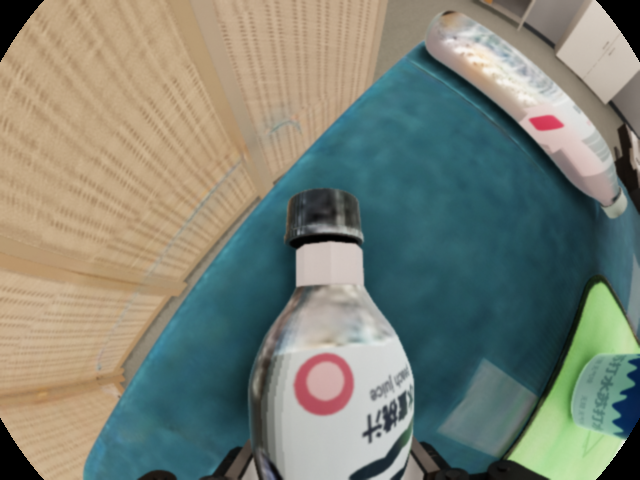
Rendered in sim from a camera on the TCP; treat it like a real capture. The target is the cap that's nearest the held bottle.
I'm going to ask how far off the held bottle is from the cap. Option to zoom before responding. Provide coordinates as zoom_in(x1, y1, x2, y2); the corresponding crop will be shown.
zoom_in(170, 190, 440, 460)
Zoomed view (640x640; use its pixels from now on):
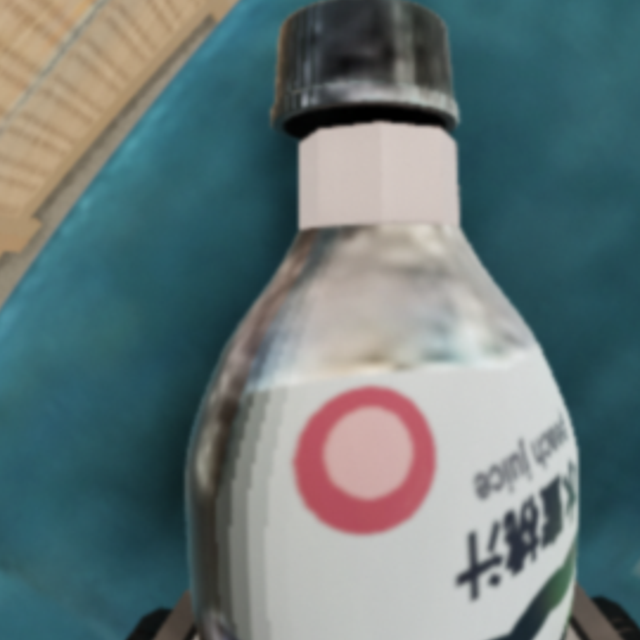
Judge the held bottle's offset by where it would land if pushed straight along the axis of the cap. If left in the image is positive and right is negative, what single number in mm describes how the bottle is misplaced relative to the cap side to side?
-2.3 mm
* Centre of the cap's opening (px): (364, 128)
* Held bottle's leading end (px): (377, 142)
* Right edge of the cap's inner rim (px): (447, 126)
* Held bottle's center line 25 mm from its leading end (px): (380, 283)
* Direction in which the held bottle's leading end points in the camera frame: [-0.01, -0.96, 0.27]
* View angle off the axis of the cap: 75°
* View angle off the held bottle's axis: 77°
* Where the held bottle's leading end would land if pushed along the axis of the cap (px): (377, 129)
